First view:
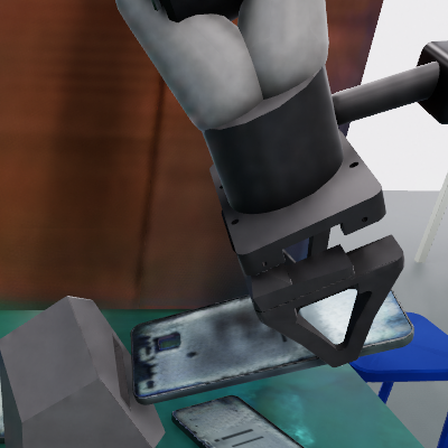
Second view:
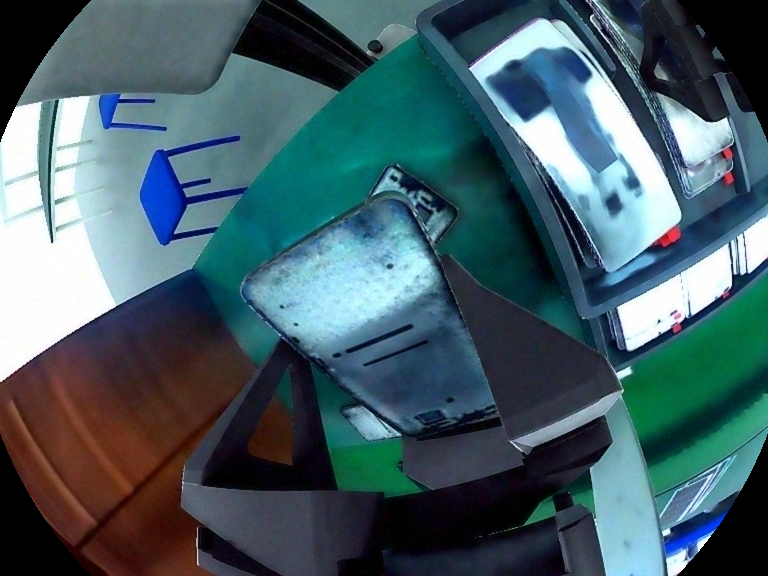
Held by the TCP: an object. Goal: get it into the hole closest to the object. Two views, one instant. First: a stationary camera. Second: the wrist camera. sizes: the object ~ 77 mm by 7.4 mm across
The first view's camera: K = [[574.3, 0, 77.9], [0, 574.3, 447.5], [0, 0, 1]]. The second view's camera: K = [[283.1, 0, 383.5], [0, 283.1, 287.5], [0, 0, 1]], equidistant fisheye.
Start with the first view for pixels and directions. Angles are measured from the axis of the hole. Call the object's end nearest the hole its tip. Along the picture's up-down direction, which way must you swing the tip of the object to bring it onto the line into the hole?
Downward
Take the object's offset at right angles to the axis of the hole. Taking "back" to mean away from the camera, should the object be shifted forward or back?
forward
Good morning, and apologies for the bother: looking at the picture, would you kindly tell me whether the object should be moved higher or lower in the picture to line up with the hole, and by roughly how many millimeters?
Higher, by 1 mm
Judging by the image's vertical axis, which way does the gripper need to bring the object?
Up
